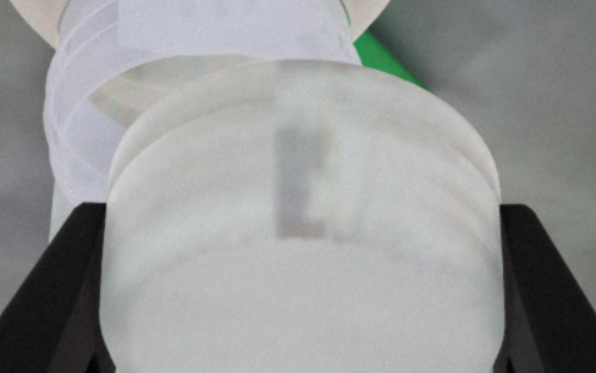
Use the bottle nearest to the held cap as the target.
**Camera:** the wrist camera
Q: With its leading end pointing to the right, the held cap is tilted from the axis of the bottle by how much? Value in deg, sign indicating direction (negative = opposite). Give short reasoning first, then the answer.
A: Leading end at [303, 191]
20 mm back along its center line: [300, 347]
If it were straight, that would be at [316, 349]
The difference has a component of 16.5 px to the left
At about 10.23 px/mm, that's 16.5 / 10.23 = 1.6 mm
Its back end leans asin(1.6 / 20) = 5° that way, so its leading end points to the right
So: 5
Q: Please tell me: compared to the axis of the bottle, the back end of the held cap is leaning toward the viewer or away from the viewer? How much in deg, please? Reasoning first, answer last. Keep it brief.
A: Leading end at [303, 191]
20 mm back along its center line: [300, 347]
If it were straight, that would be at [316, 349]
The difference has a component of 2.2 px toward the viewer
At about 5.86 px/mm, that's 2.2 / 5.86 = 0.4 mm
Its back end leans asin(0.4 / 20) = 1° that way, so its leading end points away from the viewer
So: toward, 1°
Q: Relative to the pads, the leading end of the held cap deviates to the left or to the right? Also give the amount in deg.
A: 0°
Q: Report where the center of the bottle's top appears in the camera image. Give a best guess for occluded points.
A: [207, 159]
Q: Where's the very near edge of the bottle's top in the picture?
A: [197, 45]
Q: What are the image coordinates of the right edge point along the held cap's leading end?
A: [498, 192]
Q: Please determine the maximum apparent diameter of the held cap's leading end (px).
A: 388 px
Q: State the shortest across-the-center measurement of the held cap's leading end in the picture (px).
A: 256 px
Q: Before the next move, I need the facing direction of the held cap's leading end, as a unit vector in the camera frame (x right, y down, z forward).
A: [0.04, -0.67, 0.74]
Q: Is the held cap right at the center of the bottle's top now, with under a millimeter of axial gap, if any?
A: no
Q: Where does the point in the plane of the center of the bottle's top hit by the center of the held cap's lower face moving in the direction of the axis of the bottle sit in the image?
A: [300, 156]
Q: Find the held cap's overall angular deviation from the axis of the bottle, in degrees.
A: 5°
